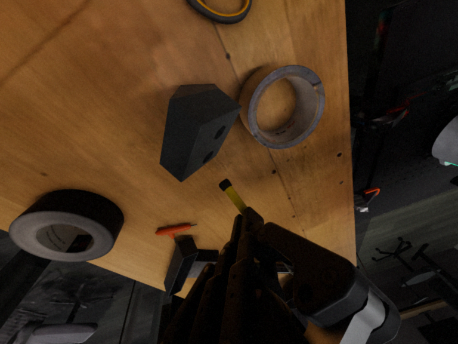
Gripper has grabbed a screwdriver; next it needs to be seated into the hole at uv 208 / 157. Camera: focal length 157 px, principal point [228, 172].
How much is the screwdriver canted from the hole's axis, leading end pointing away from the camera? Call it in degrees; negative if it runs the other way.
+7
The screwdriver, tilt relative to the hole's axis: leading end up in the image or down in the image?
up
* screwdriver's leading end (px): [222, 181]
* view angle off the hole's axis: 76 degrees
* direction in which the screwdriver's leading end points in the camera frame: [-0.60, -0.77, 0.21]
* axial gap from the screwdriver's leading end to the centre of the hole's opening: 32.4 mm
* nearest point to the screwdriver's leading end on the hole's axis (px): [229, 175]
